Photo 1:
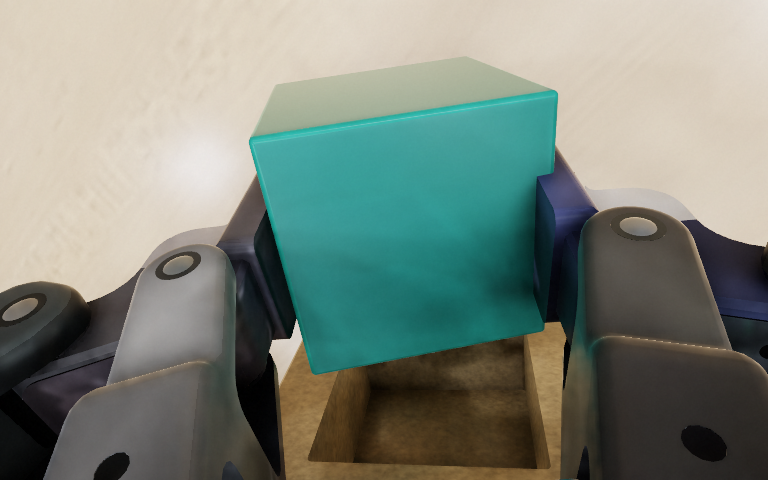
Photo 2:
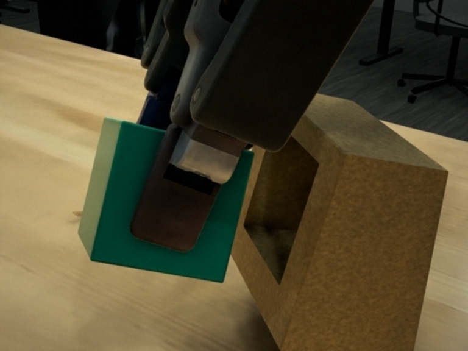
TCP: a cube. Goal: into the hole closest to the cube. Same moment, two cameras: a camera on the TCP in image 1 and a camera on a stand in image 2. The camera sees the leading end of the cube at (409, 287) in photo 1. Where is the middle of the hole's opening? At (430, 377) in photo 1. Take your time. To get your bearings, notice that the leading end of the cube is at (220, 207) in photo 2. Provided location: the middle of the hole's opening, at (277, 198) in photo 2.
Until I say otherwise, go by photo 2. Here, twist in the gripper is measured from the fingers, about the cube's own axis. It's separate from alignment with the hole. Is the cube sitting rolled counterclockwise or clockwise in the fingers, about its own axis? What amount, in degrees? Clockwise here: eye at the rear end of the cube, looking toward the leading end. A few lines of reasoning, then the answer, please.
Across its leading end, its midline runs from (206, 268) to (235, 146)
Square in the fingers, that would run from (203, 264) to (238, 148)
So it's rolled about 10° counterclockwise
Answer: 10° counterclockwise

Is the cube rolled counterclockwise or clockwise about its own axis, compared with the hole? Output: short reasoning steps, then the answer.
Across its leading end, its midline runs from (206, 268) to (235, 146)
Matched to the hole, that would run from (202, 261) to (240, 150)
So it's rolled about 16° counterclockwise
Answer: Counterclockwise

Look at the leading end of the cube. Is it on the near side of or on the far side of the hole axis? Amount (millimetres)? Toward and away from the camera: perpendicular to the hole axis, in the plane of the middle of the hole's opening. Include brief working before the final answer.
Photo 2: leading end at (220, 207), hole at (277, 198)
Photo 1: leading end at (409, 287), hole at (430, 377)
Let g be the gap along the axis, d the offset away from photo 2's camera, and s the offset downward in photo 2
s ≈ 6.3 mm
In photo 2 it looks 19.5 mm out along the axis: 0.92 g + 0.4 d - 0.01 s = 19.5
In photo 1 it looks -2.0 mm across the axis (right is positive): 0.97 d - 0.23 s = -2.0
Solving: g = 21.5 mm, d = -0.6 mm
Answer: 0.6 mm to the near side

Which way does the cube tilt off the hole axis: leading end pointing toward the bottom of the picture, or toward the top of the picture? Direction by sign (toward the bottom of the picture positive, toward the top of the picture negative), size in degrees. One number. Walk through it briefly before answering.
Leading end at (220, 207)
30 mm back along its center line: (139, 191)
If it were straight, that would be at (138, 197)
The difference has a component of 5.9 px toward the top of the picture
At about 2.91 px/mm, that's 5.9 / 2.91 = 2.0 mm
Its rear end leans asin(2.0 / 30) = 4° that way, so its leading end points toward the bottom of the picture
Answer: 4

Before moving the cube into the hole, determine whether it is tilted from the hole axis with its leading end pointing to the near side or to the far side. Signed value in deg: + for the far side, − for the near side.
-1
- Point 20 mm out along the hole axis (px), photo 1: (421, 307)
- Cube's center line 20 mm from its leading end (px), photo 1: (400, 208)
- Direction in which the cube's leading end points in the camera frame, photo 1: [0.12, 0.87, 0.48]
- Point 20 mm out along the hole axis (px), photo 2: (226, 190)
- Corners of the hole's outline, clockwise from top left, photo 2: (274, 117), (319, 163), (279, 286), (243, 225)
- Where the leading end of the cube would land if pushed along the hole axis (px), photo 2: (275, 215)
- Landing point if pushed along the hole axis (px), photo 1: (420, 361)

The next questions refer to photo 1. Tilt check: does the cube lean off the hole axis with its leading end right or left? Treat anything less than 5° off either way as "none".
none

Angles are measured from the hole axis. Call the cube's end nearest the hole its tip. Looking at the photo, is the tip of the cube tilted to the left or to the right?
To the left.

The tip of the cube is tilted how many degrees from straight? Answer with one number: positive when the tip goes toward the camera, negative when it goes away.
-4°

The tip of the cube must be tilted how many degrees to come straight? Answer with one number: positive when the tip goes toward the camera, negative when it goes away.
+4°
